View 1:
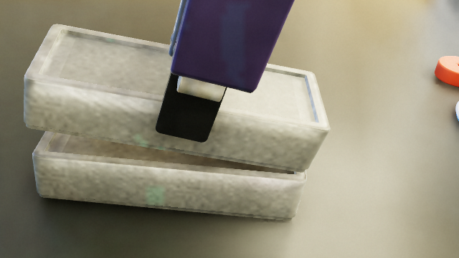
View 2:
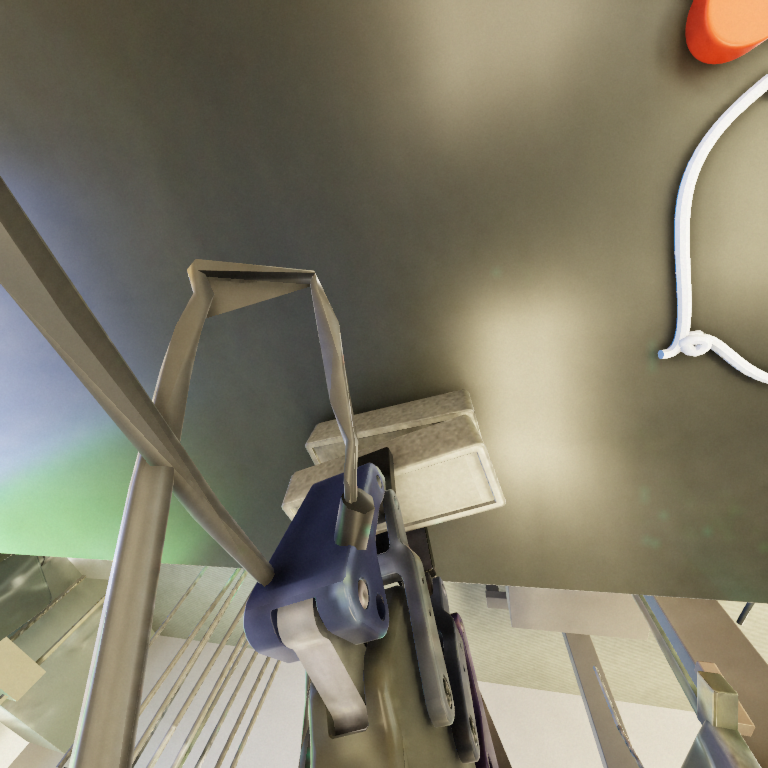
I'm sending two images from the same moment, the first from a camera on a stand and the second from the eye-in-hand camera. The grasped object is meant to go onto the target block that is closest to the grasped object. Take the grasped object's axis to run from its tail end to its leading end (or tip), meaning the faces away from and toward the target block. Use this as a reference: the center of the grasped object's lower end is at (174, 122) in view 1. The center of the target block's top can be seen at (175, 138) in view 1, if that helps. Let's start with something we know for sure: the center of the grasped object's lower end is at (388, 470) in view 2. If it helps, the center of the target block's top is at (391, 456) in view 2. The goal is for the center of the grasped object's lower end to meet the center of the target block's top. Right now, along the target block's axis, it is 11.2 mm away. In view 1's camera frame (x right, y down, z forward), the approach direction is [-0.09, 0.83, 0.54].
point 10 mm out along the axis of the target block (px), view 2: (388, 465)
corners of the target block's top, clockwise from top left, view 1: (61, 101), (300, 124), (308, 181), (28, 155)

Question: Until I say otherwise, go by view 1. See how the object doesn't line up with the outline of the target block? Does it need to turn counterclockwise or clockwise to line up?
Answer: clockwise

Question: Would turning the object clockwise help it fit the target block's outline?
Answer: Yes.
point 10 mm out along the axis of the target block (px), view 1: (176, 121)

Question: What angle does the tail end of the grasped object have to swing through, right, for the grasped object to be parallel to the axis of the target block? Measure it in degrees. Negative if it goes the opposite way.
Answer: -7

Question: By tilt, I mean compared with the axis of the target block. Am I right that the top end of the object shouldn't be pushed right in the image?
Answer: Yes

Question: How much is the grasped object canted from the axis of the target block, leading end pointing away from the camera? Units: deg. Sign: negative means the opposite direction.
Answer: 4

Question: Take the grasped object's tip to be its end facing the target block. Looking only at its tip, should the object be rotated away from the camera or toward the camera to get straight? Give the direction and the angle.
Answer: Toward the camera, 4°

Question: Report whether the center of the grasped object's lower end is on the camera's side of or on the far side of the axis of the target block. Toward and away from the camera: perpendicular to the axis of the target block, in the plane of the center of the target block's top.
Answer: camera's side

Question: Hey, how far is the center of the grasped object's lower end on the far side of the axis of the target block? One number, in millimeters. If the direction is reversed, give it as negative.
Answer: -2.6

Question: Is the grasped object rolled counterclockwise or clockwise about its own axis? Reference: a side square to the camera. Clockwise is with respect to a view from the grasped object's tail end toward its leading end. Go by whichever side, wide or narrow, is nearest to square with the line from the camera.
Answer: counterclockwise
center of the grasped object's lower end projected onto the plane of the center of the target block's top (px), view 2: (391, 459)
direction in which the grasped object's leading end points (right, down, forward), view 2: [0.05, -0.41, 0.91]
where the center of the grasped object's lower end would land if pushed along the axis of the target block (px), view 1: (173, 141)

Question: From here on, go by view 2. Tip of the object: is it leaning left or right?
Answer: Left.
